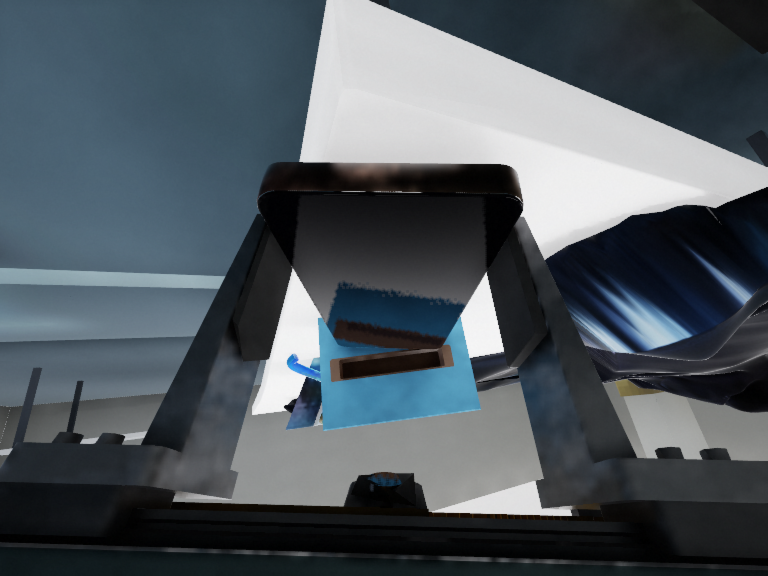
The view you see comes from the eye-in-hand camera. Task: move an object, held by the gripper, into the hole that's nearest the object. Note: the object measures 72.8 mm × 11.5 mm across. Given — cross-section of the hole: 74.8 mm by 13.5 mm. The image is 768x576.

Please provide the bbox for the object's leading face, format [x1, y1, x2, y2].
[342, 331, 436, 349]
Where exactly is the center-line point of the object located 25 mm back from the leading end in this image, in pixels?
[389, 330]
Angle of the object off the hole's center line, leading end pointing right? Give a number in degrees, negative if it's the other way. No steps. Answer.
0
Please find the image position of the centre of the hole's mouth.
[391, 362]
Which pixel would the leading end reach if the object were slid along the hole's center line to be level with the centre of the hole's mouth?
[389, 341]
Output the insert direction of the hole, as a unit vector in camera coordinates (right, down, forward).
[0.01, 0.36, 0.93]
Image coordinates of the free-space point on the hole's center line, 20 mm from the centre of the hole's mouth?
[392, 358]
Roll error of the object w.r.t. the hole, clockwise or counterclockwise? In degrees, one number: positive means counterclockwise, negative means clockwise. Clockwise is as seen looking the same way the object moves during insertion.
-9
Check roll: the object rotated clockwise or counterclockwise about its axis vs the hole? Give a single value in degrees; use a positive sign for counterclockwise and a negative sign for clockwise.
-9
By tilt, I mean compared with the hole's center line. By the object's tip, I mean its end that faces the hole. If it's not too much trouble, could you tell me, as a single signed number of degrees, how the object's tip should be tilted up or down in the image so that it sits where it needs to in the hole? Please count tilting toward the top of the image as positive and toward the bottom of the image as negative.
+4°
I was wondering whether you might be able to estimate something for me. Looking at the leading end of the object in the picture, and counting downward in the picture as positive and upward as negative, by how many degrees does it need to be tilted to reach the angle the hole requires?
-4°
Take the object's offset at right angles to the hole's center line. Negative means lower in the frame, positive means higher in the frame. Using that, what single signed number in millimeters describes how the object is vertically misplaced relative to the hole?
+15.2 mm
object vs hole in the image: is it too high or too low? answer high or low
high
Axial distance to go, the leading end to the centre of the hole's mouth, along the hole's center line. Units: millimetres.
Hard to tell from nearly end-on: probably 0 to 21 mm. A look from the side would help.
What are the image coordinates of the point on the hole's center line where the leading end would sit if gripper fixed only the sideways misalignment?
[391, 361]
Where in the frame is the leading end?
[389, 340]
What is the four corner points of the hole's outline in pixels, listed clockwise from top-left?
[338, 359], [441, 346], [445, 365], [340, 379]
